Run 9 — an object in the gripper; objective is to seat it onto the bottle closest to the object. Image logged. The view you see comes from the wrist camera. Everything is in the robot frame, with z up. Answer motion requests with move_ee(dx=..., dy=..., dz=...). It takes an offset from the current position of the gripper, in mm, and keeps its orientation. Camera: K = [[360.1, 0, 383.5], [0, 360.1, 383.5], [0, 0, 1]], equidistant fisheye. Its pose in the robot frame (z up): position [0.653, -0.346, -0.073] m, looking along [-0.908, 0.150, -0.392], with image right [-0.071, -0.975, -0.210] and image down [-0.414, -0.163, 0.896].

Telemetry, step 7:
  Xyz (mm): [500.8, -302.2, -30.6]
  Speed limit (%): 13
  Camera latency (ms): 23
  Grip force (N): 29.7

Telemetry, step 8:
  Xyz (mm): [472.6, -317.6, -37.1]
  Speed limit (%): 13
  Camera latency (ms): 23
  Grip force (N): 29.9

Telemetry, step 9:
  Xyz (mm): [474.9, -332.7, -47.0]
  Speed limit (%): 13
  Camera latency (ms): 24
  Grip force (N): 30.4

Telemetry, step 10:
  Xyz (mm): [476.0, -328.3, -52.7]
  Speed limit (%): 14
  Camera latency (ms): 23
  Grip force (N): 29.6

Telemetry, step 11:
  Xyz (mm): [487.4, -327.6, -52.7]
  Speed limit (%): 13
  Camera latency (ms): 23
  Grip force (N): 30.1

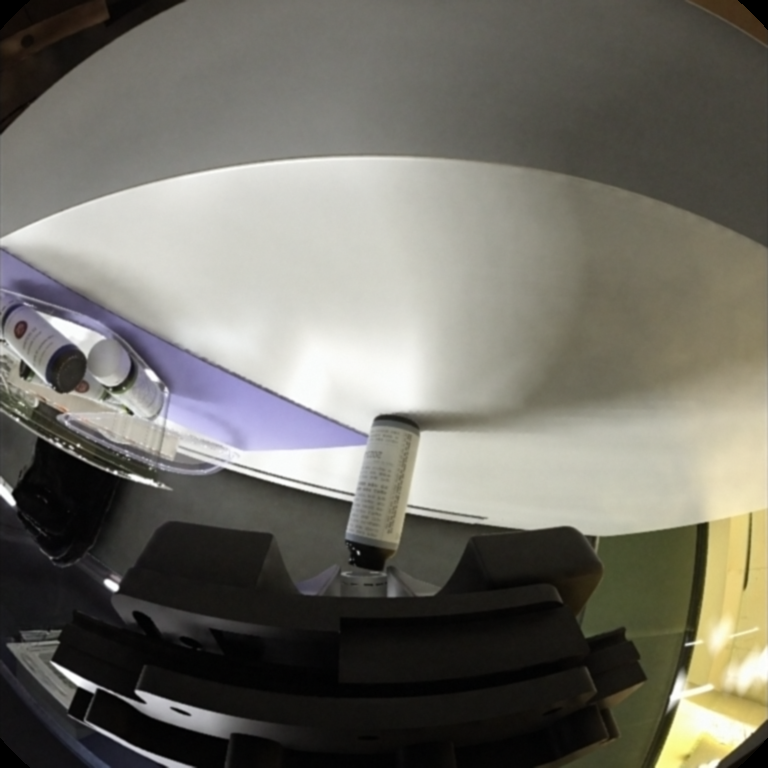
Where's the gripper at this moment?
[487.4, -327.6, -52.7]
